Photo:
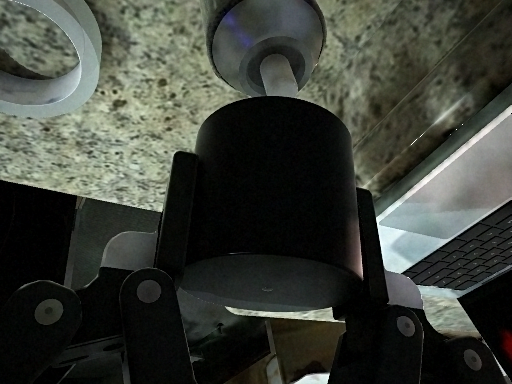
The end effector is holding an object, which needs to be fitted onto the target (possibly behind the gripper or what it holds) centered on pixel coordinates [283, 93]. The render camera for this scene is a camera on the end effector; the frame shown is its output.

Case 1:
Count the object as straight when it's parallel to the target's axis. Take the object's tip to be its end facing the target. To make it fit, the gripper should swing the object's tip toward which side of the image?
Left

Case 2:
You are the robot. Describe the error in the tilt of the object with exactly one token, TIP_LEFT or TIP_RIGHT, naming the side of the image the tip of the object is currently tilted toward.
TIP_RIGHT

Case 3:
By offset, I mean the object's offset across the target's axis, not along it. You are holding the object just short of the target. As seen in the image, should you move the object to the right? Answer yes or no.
Yes

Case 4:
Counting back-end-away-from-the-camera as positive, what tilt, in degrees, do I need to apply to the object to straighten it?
-4 degrees

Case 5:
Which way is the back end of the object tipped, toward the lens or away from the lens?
Away from the lens
